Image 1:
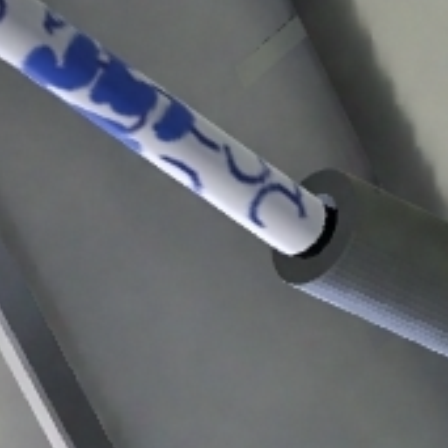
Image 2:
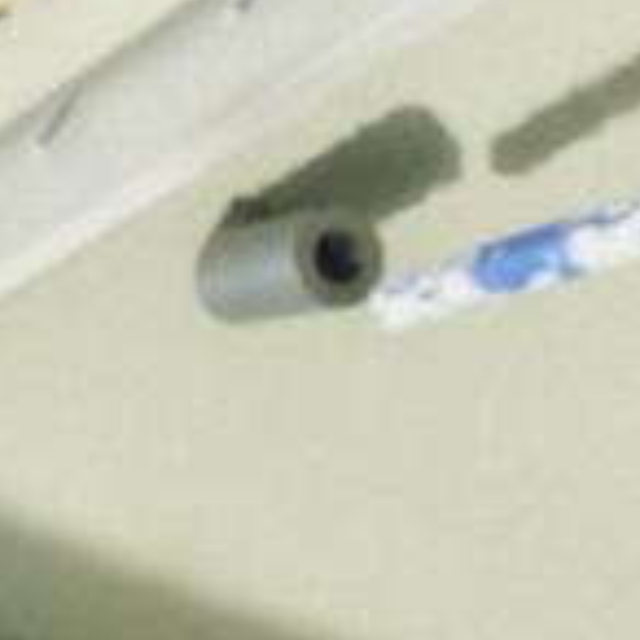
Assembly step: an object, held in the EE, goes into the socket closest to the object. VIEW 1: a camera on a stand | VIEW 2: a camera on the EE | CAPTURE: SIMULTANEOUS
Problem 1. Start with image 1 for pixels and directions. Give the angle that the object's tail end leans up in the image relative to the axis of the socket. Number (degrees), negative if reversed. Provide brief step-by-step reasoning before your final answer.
Leading end at x=306, y=229
30 mm back along its center line: x=117, y=97
If it were straight, that would be at x=102, y=134
The difference has a component of 40.3 px up in the image
At about 9.41 px/mm, that's 40.3 / 9.41 = 4.3 mm
Its tail end leans asin(4.3 / 30) = 8° that way, so its leading end points down in the image
=> 8
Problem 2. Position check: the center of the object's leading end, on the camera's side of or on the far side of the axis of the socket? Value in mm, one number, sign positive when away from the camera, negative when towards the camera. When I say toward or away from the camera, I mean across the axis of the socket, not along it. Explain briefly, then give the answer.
Image 1: leading end at x=306, y=229, socket at x=313, y=226
Image 2: leading end at x=389, y=304, socket at x=339, y=256
Let g be the gap along the axis, d the offset away from image 1's camera, and s the offset downward in image 1
s ≈ 0.7 mm
In image 1 it looks 0.6 mm out along the axis: 0.79 g + 0.61 d = 0.6
In image 2 it looks 7.6 mm across the axis (down is positive): -0.92 d + 0.38 s = 7.6
Solving: g = 6.9 mm, d = -8.0 mm
=> -8.0
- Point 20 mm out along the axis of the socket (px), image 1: x=182, y=165
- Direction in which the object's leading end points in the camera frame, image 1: [0.68, 0.48, 0.55]
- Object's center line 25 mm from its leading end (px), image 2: x=499, y=270
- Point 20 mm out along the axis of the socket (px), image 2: x=409, y=242
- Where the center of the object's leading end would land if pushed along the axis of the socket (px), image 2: x=365, y=308
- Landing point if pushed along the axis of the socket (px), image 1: x=350, y=250
